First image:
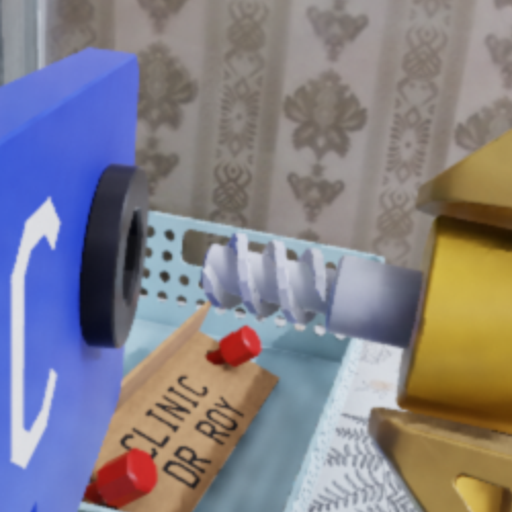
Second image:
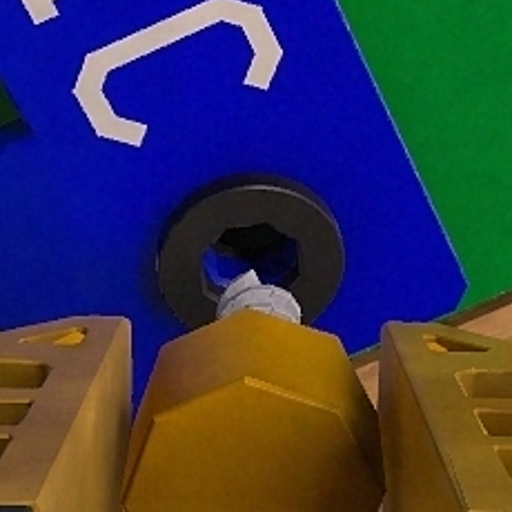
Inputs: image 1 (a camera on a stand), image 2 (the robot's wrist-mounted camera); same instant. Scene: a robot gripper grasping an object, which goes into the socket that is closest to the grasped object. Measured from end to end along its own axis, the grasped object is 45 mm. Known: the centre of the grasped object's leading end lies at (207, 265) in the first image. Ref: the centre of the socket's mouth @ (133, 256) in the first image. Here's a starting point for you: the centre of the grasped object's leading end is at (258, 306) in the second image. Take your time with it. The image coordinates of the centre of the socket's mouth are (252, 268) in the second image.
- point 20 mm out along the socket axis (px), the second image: (269, 362)
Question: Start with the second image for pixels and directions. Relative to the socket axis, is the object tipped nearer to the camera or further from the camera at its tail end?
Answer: nearer
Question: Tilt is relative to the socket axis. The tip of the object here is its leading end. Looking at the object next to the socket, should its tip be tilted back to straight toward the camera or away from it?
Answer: Its tip should be tilted back toward the camera.
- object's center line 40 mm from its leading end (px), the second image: (253, 474)
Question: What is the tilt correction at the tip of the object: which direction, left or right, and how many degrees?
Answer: Left, 5°
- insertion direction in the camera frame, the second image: [-0.10, -0.42, 0.90]
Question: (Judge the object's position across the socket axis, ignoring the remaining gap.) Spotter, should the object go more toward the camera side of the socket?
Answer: No
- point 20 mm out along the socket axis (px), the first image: (284, 271)
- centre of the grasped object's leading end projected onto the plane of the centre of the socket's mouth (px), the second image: (250, 262)
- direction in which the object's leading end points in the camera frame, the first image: [-0.98, -0.21, 0.04]
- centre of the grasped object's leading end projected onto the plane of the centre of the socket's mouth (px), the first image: (131, 258)
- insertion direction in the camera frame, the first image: [-0.98, -0.11, -0.15]
